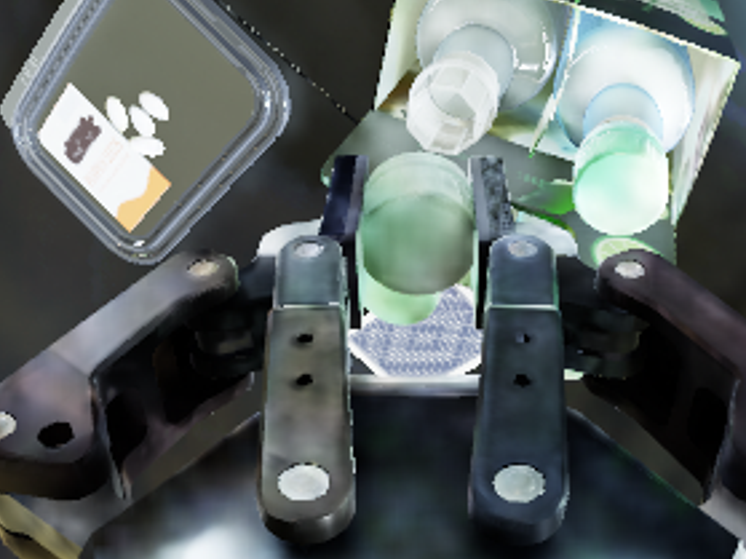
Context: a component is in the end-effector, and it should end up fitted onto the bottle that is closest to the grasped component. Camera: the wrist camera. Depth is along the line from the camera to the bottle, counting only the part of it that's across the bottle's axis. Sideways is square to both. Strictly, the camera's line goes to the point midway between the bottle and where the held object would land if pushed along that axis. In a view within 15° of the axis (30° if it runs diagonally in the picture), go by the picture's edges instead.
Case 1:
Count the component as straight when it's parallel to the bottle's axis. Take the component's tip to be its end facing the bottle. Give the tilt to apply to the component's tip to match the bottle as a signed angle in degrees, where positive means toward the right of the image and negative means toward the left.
+12°

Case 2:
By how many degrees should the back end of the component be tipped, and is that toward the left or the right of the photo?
12°, toward the left.

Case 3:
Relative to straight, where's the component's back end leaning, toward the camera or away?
It's leaning toward the camera.

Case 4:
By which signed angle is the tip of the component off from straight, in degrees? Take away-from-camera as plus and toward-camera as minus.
+7°

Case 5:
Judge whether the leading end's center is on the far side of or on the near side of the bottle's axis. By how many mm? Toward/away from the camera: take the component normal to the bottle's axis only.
Far side, 3.5 mm

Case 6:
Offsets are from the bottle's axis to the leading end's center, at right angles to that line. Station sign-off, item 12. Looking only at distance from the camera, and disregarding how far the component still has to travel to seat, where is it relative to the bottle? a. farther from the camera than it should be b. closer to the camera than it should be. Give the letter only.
a
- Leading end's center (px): [418, 202]
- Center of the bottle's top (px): [443, 120]
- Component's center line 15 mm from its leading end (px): [418, 235]
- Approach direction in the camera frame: [0.26, -0.41, 0.88]
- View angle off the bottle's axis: 26°
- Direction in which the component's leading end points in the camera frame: [0.02, -0.40, 0.92]
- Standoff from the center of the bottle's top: 35.9 mm
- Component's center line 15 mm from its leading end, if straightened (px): [400, 235]
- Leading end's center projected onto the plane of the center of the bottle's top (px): [451, 137]
